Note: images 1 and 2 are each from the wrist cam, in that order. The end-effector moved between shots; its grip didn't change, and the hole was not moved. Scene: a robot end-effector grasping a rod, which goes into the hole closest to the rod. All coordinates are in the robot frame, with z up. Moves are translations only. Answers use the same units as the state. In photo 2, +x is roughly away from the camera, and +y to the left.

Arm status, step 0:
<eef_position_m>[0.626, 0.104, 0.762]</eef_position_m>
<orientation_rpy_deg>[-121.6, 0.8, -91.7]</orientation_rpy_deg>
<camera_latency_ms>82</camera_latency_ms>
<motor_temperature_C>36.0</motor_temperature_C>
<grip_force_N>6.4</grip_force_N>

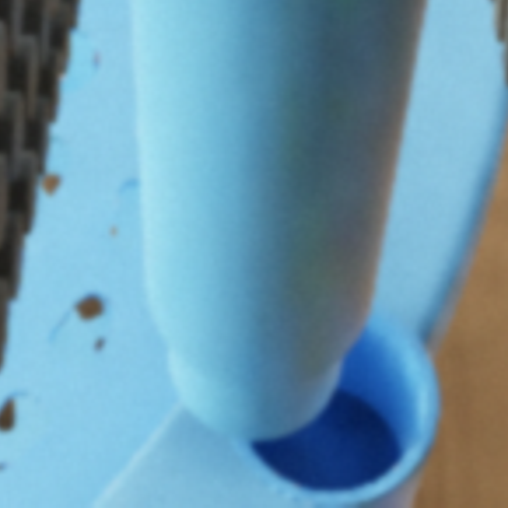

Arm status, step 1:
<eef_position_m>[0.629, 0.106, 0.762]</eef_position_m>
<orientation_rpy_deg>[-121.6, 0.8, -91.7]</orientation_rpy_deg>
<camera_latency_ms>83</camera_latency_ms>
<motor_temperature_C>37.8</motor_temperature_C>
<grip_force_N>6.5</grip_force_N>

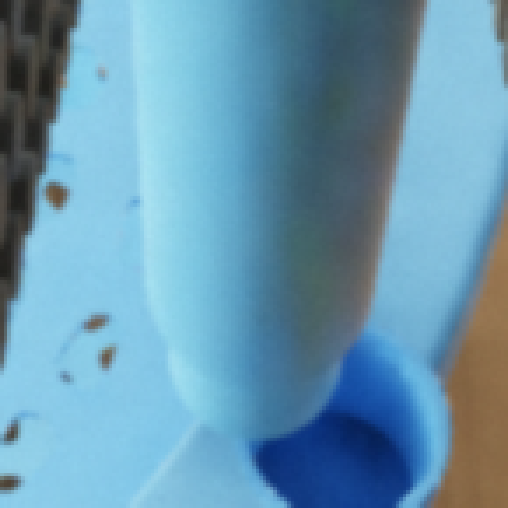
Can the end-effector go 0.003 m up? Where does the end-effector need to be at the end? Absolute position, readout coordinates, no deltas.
[0.629, 0.106, 0.765]

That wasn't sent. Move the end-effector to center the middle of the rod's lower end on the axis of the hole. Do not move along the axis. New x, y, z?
[0.626, 0.097, 0.762]
